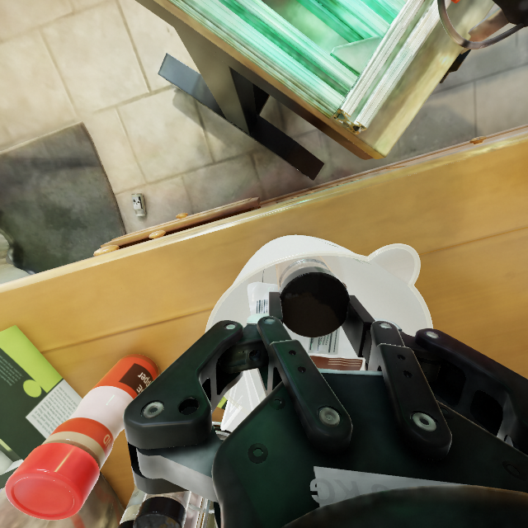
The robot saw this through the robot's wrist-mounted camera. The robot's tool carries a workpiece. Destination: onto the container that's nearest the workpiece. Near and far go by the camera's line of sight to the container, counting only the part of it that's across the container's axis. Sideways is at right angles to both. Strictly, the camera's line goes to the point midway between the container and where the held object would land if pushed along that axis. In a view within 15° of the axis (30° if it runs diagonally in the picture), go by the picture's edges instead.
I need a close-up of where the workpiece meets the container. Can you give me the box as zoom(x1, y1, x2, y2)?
zoom(260, 250, 370, 360)
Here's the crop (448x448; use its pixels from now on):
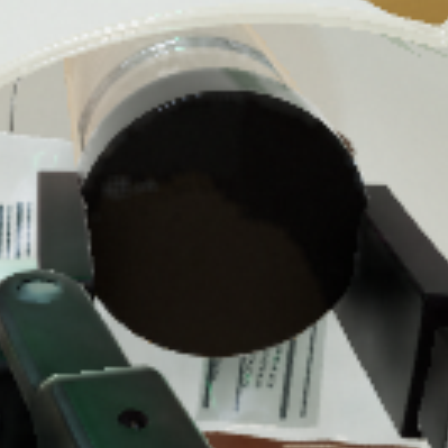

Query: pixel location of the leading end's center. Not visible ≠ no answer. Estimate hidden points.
(209, 197)

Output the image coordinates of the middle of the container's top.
(195, 153)

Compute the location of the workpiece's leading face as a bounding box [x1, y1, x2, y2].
[72, 67, 347, 318]

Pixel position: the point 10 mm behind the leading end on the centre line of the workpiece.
(219, 224)

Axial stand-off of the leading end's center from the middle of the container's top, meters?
0.0167 m

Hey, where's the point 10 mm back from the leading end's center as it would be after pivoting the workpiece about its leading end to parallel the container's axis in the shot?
(220, 225)

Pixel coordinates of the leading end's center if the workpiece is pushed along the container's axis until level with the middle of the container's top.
(193, 157)

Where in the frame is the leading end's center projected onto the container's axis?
(211, 194)

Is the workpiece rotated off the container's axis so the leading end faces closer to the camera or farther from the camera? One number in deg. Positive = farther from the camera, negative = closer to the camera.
1
